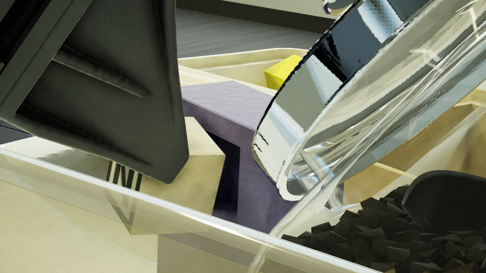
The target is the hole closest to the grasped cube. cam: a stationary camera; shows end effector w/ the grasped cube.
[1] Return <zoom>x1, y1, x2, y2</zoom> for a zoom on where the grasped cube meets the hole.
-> <zoom>80, 43, 310, 273</zoom>
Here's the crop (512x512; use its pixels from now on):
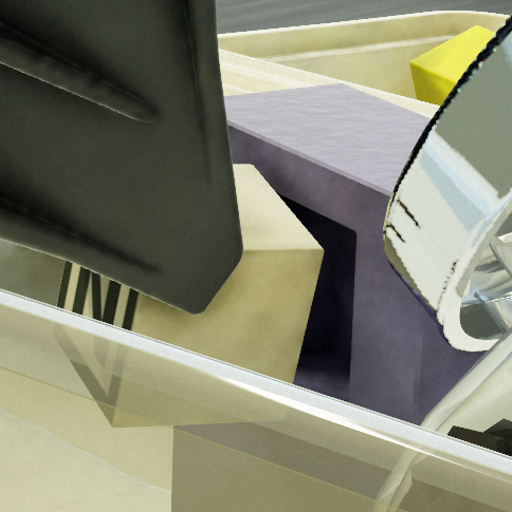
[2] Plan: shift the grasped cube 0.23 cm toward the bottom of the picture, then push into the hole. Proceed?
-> Not yet. Swing the grasped cube's back end 7° toward the bottom of the picture and 5° toward the viewer, pivoting on its leading end. Roll it 12° anticlockwise, as seen from its back end. Then make that move, and slide it straight in.
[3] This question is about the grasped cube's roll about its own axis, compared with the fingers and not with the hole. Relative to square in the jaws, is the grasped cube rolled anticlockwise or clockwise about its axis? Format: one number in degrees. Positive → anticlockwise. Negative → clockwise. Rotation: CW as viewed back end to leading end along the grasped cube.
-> -1
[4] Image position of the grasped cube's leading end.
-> (269, 291)
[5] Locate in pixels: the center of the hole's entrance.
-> (299, 300)
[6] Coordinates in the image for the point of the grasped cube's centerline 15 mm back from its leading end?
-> (183, 292)
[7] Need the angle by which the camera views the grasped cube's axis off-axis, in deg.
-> 64°
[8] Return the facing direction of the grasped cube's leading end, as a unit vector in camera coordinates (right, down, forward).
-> [0.88, 0.00, 0.47]
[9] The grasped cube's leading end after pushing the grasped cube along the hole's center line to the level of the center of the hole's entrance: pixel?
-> (296, 286)
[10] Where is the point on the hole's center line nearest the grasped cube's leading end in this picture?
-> (273, 305)
